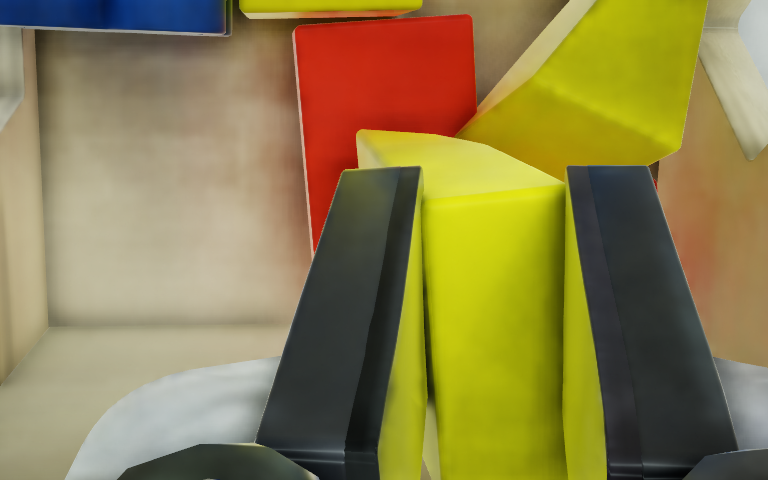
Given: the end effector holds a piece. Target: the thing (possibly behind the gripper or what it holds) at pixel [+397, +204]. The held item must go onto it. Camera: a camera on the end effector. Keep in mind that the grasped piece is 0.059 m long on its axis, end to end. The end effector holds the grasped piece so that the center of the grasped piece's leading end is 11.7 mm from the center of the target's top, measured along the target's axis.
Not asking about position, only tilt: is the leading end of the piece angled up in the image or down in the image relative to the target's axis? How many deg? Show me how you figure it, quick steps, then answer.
Leading end at (408, 221)
50 mm back along its center line: (486, 319)
If it were straight, that would be at (478, 314)
The difference has a component of 4.8 px down in the image
At about 9.86 px/mm, that's 4.8 / 9.86 = 0.5 mm
Its rear end leans asin(0.5 / 50) = 1° that way, so its leading end points up in the image
So: 1° up
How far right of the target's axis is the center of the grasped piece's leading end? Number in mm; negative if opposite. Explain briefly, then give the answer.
Leading end at (408, 221), target at (397, 204)
Gap along the axis ≈ 11.7 mm
Pushed straight on, it lands at (398, 208)
Its miss has a component of 1.2 px right
Scale that way ≈ 6.08 px/mm
Offset = 1.2 / 6.08 = 0.2 mm
So: 0.2
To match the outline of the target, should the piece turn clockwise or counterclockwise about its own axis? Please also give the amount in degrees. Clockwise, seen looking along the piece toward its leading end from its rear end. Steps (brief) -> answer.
Across its leading end, its midline runs from (363, 226) to (452, 216)
Matched to the target, that would run from (363, 225) to (452, 217)
So it's rolled about 1° counterclockwise
So: 1° clockwise
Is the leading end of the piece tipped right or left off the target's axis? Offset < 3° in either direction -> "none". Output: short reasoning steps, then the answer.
Leading end at (408, 221)
50 mm back along its center line: (486, 319)
If it were straight, that would be at (478, 314)
The difference has a component of 8.1 px right
At about 10.07 px/mm, that's 8.1 / 10.07 = 0.8 mm
Its rear end leans asin(0.8 / 50) = 1° that way, so its leading end points left
So: none
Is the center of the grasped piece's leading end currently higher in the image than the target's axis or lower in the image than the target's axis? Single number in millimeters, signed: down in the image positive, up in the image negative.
0.6
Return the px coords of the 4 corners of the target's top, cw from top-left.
(292, 24), (474, 12), (491, 367), (324, 384)
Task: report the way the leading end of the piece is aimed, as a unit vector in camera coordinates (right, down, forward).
[-0.13, -0.21, 0.97]
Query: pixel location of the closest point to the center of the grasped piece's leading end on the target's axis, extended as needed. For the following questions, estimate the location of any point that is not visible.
(406, 217)
